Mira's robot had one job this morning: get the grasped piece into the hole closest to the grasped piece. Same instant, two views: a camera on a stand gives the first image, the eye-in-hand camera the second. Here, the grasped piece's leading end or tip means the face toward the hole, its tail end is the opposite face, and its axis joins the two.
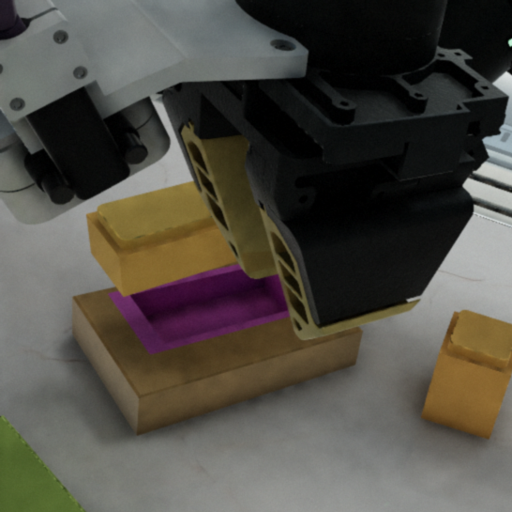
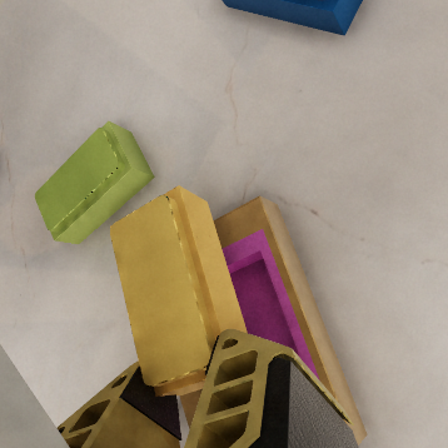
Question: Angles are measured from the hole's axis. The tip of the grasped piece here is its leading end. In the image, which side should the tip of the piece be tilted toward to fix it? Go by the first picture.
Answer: Left
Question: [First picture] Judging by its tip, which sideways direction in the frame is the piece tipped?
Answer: Right
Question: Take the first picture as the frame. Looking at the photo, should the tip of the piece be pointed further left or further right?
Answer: It should be pointed further left.
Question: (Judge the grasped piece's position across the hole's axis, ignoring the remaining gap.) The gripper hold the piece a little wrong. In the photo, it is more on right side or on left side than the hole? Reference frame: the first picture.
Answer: Left side
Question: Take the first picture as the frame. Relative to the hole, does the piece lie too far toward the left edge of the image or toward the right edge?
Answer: It lies too far toward the left edge.
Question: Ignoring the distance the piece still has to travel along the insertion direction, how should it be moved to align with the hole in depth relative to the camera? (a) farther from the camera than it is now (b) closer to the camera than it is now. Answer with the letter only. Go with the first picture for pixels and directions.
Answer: a
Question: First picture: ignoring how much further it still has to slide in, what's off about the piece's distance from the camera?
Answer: it's too close
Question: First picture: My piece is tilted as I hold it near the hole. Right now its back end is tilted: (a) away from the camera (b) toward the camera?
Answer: b
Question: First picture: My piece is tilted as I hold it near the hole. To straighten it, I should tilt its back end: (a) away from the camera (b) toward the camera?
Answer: a
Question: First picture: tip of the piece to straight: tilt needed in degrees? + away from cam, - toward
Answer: -2°
